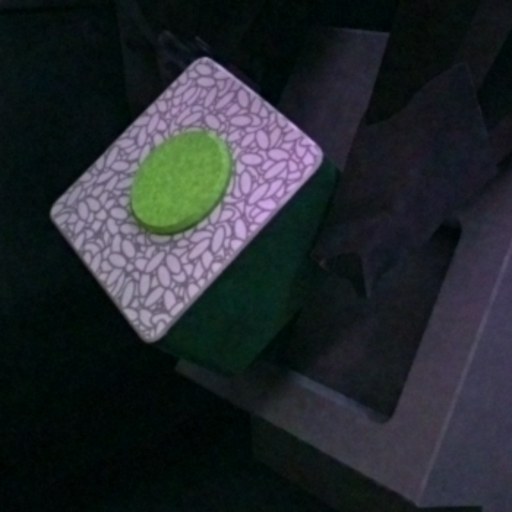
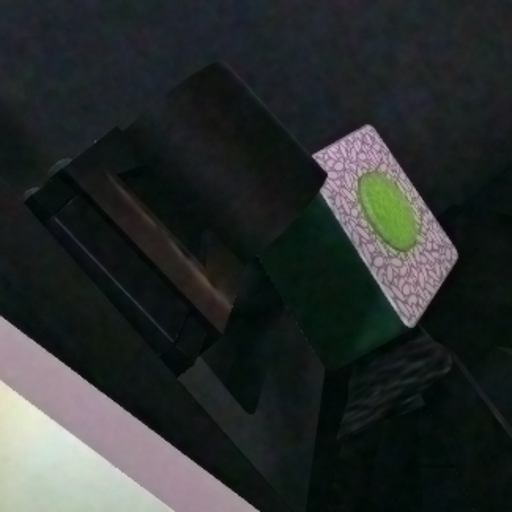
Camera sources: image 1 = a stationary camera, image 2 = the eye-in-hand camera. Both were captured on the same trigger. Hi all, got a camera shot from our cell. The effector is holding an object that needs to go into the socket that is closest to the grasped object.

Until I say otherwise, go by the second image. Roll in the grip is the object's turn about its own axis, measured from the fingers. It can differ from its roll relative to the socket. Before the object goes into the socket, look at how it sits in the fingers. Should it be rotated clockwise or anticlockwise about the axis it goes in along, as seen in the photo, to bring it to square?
It should be rotated anticlockwise.

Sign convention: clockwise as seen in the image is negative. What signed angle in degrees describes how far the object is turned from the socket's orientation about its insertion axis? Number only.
-18

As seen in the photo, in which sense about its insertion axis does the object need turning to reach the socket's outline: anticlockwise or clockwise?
anticlockwise

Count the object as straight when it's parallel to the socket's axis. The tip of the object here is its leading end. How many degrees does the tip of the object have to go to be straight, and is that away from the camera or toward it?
11°, toward the camera

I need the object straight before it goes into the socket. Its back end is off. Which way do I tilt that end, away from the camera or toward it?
Away from the camera.

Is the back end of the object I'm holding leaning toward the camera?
Yes.

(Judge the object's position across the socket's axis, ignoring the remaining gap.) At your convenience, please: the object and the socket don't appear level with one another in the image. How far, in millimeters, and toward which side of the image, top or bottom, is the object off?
Toward the bottom, 5.6 mm

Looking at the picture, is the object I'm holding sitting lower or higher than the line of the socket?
lower

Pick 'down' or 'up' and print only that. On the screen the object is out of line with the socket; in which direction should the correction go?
up
